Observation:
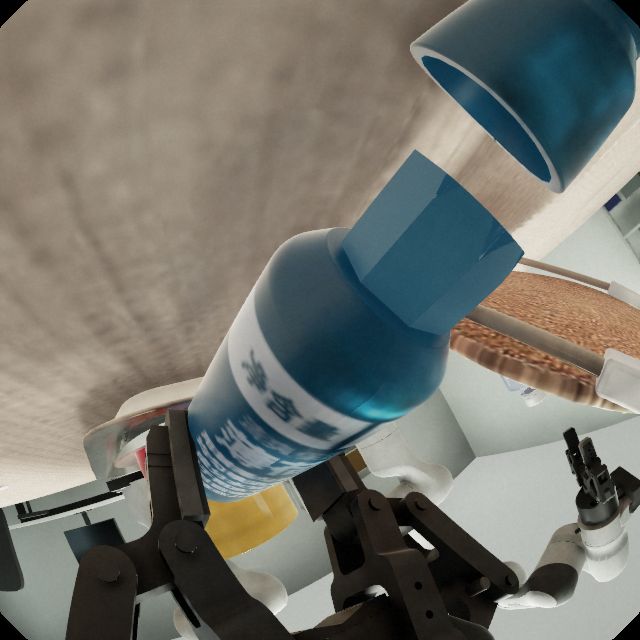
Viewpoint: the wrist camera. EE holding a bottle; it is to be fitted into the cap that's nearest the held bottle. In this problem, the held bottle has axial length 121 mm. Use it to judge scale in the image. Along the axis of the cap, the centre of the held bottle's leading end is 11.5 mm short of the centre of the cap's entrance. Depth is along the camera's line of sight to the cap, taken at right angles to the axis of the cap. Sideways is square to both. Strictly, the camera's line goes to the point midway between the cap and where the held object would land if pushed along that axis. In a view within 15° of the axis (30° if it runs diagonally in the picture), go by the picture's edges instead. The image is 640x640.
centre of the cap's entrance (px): (488, 117)
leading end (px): (471, 198)
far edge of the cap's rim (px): (483, 128)
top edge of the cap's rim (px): (422, 62)
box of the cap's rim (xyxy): [421, 56, 550, 182]
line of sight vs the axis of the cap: 80°
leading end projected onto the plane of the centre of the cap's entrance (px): (521, 153)
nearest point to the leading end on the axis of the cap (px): (439, 165)

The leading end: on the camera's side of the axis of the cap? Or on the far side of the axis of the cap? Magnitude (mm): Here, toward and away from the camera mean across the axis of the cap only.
far side, 1.2 mm

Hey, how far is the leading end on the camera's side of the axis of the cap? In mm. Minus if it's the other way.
-1.2

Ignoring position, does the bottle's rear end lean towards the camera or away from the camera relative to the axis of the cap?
towards

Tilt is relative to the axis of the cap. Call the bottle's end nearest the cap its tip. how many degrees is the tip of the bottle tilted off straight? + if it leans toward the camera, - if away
-5°
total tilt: 7°
